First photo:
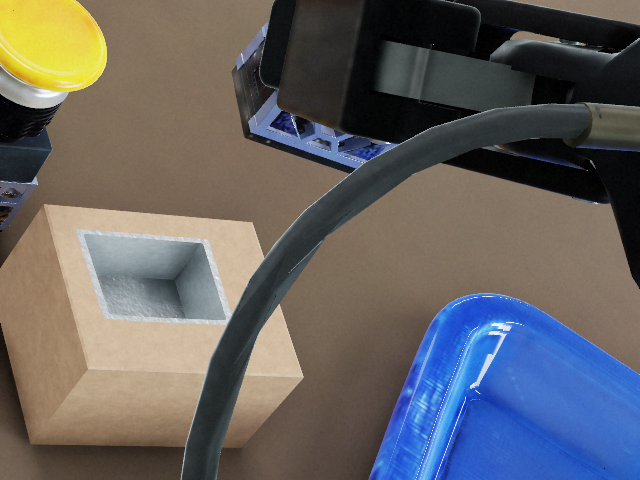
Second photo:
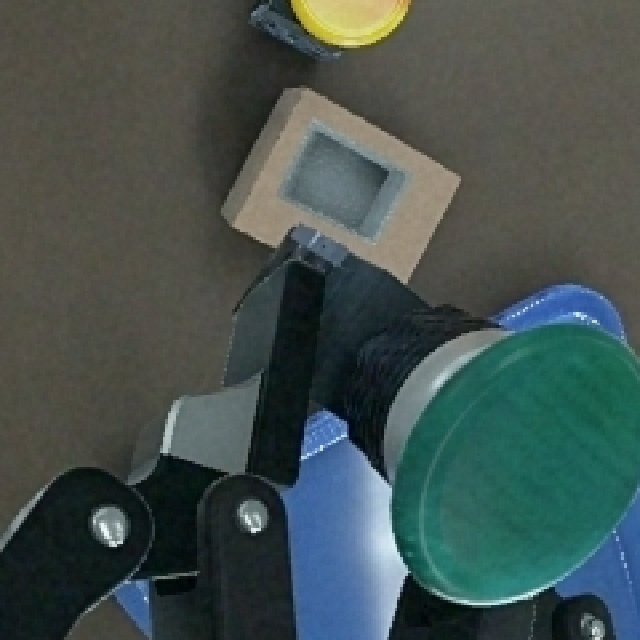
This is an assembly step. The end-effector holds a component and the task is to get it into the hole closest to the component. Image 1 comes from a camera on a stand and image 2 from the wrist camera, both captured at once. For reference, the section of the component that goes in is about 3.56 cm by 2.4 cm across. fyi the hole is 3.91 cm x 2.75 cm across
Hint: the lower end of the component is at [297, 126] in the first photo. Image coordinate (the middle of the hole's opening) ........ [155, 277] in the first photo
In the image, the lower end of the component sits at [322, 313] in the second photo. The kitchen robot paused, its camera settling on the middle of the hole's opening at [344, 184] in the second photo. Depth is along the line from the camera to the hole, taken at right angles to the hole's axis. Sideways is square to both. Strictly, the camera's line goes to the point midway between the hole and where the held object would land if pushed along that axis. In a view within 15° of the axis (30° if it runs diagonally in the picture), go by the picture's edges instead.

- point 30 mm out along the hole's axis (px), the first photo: [204, 214]
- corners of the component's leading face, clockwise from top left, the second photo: [293, 223], [409, 315], [350, 394], [227, 310]
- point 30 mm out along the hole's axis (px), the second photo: [370, 193]
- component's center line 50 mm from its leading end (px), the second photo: [432, 402]
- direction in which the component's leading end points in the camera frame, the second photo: [-0.43, -0.25, 0.87]
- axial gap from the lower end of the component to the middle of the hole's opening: 0.1037 m
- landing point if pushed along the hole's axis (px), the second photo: [250, 233]
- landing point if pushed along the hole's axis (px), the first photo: [111, 365]
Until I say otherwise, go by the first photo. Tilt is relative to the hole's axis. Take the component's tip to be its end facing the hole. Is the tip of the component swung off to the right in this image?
No.
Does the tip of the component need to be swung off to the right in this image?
Yes.
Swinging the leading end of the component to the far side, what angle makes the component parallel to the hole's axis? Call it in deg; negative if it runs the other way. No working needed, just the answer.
5
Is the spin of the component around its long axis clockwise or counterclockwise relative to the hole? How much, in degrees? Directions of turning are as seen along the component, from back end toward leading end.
clockwise, 11 degrees
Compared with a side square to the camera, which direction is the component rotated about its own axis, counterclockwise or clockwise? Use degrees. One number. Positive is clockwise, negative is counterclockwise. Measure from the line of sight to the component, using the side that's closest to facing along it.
-34
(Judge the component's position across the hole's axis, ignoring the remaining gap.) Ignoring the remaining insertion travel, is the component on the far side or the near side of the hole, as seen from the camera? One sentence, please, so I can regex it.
It is on the near side.
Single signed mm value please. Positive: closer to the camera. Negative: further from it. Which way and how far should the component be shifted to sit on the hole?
-37.5
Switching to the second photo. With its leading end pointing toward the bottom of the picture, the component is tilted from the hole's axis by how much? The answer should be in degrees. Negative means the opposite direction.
-1
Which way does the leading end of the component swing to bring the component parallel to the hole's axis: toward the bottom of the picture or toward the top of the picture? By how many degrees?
down, 1 degree
